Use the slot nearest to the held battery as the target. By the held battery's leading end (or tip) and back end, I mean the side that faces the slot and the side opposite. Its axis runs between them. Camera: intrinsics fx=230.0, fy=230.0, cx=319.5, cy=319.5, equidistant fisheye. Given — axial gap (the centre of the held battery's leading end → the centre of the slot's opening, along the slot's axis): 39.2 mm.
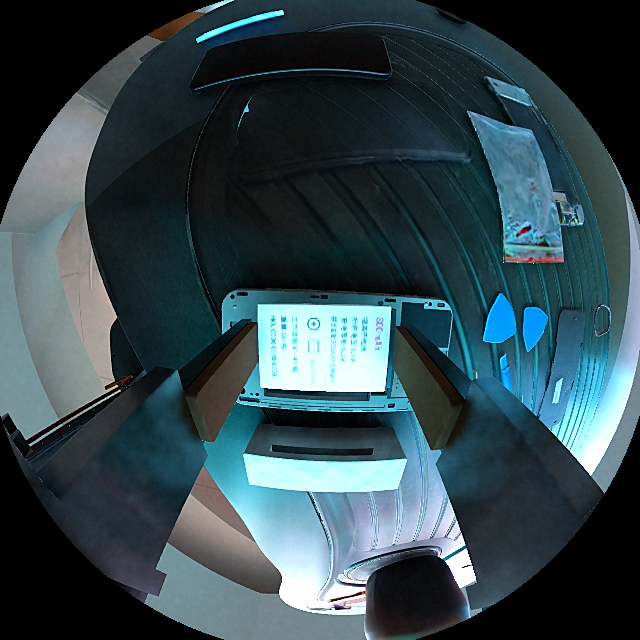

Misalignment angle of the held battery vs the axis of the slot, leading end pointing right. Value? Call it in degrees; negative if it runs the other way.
1
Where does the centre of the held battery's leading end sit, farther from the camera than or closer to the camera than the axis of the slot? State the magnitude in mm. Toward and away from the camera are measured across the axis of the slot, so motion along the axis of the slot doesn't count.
7.5 mm closer
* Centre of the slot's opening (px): [322, 451]
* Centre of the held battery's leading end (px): [324, 389]
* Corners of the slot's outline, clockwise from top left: [271, 444], [373, 448], [375, 454], [269, 450]
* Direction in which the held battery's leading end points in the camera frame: [-0.02, 0.99, 0.13]
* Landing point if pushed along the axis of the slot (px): [321, 461]
